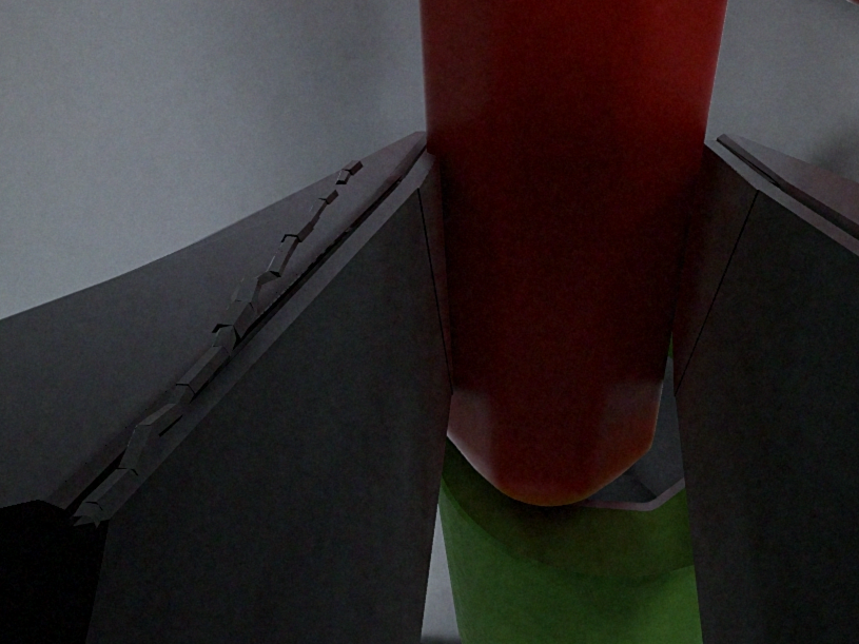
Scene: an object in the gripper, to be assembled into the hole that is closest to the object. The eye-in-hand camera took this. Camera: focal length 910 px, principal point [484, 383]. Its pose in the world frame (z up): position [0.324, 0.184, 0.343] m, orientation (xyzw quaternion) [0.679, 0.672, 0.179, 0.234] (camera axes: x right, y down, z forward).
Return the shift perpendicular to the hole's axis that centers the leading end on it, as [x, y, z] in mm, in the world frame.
[-1.3, 5.6, -5.0]
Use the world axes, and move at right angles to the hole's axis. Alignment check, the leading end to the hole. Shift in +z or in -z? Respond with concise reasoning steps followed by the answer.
Move right ≈ 5.4 mm, along [0.01, 1.00, 0.04]
Move away from the camera ≈ 5.4 mm, along [-0.26, 0.04, -0.97]
z: 5.4 × 0.04 + 5.4 × -0.97 = -5.0 mm
Answer: -z
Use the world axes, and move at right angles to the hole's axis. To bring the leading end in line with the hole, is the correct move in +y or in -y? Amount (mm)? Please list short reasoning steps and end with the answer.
Move right ≈ 5.4 mm, along [0.01, 1.00, 0.04]
Move away from the camera ≈ 5.4 mm, along [-0.26, 0.04, -0.97]
y: 5.4 × 1.0 + 5.4 × 0.04 = 5.6 mm
Answer: +y, 5.6 mm
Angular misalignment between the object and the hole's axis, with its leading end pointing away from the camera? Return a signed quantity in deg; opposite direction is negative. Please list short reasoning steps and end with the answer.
If it were straight, the object would be seen about 36° from end-on
It's seen about 43° from end-on
Its back end leans 43 - 36 = 7° away from the camera, so its leading end points toward the camera
Answer: -7
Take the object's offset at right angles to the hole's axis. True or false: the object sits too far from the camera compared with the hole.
False
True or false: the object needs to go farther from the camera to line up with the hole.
True
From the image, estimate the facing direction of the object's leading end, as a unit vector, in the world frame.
[0.99, -0.03, -0.15]
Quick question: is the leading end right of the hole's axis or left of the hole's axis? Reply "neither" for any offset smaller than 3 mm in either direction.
left
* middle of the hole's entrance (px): [608, 418]
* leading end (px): [546, 459]
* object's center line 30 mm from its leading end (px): [563, 151]
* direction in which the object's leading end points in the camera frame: [0.01, 0.73, 0.68]
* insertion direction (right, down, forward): [0.05, 0.66, 0.75]
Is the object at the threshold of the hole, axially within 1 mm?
yes
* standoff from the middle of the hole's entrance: 0.6 mm
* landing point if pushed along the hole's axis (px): [546, 463]
